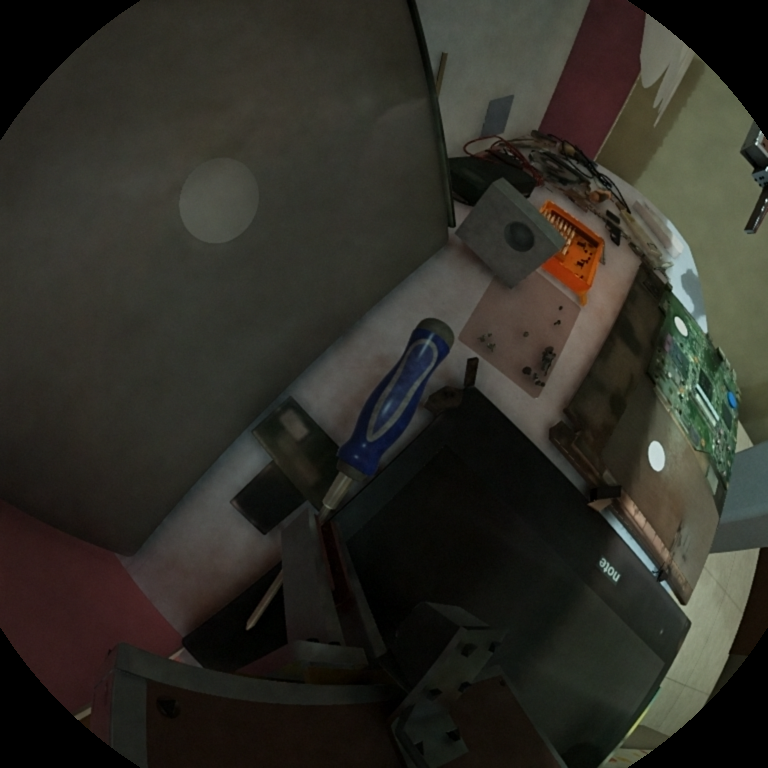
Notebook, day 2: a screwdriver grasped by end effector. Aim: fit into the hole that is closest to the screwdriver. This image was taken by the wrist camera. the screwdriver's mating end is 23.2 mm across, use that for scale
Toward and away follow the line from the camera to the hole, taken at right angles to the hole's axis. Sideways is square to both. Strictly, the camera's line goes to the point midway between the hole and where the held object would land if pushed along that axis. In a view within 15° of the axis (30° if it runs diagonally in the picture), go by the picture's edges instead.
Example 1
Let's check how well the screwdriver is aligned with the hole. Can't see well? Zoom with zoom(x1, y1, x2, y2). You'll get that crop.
zoom(330, 150, 620, 440)
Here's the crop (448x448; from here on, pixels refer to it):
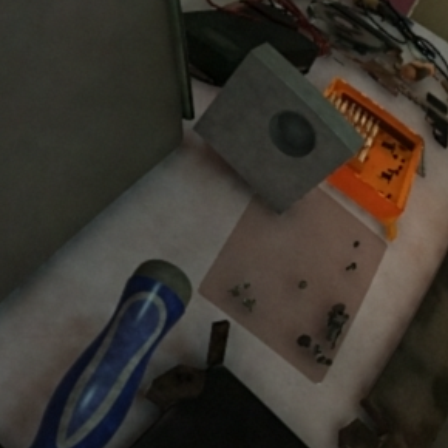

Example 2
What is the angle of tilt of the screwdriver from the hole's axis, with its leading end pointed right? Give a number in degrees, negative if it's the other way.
-12

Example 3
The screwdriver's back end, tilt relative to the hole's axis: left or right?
right

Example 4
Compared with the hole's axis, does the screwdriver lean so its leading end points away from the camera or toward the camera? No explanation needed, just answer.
toward

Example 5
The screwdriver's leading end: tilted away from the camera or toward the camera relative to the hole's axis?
toward

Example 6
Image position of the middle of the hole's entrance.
(291, 134)

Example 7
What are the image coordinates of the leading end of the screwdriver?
(171, 271)

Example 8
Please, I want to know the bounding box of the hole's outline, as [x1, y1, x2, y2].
[268, 110, 315, 157]

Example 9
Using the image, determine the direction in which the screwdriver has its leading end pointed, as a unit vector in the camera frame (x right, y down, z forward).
[0.52, -0.81, 0.26]

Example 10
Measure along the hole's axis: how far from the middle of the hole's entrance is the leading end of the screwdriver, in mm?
122.9 mm
